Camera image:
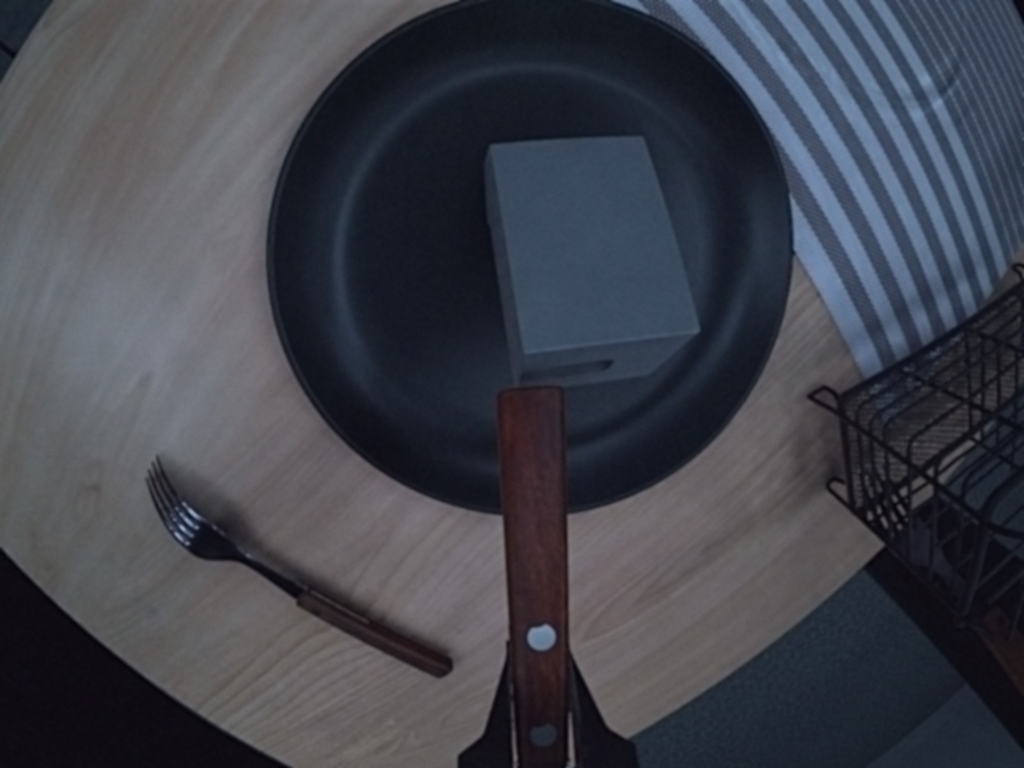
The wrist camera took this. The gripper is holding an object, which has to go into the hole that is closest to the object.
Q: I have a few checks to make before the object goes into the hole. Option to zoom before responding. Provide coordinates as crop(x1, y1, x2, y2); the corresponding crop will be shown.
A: crop(330, 280, 730, 680)
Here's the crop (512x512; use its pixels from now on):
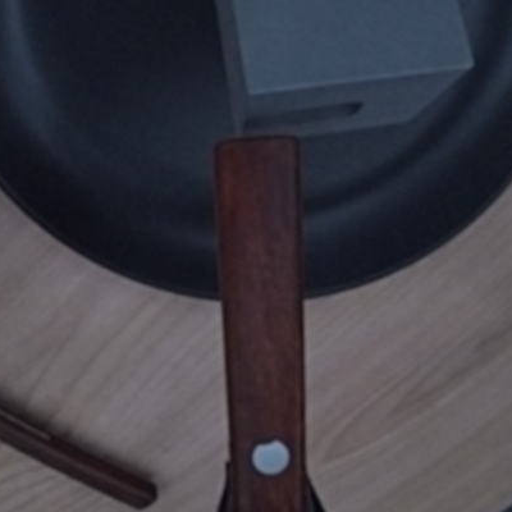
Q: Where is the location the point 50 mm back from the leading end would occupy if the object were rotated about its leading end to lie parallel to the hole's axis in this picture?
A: (293,390)
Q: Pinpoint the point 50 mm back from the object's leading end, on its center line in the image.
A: (265,393)
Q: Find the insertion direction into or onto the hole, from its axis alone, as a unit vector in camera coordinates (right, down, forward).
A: [-0.14, -0.97, 0.21]
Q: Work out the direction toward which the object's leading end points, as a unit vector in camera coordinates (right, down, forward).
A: [-0.03, -0.97, 0.23]
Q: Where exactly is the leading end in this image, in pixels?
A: (255,139)
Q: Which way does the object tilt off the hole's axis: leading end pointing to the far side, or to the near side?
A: Far side
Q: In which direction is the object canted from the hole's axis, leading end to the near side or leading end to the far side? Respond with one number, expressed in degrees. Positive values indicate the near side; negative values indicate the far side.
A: -2
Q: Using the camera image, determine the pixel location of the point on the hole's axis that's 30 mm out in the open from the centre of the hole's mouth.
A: (339,253)
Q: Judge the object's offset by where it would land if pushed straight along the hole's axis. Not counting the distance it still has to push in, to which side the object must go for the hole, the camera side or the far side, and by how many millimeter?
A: To the far side, 9.6 mm.
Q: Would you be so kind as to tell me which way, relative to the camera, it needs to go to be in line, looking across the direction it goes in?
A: Away from the camera
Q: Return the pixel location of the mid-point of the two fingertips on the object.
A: (264,460)
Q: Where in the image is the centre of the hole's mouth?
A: (316,114)
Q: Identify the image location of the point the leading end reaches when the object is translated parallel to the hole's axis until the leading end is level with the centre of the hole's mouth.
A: (251,114)
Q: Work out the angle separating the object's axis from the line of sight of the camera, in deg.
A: 77°
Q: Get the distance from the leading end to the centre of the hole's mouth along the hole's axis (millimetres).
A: 5.2 mm
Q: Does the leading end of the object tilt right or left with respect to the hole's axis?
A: Right
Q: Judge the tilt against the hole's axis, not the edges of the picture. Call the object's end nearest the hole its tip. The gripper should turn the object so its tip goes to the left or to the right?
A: So the tip goes to the left.
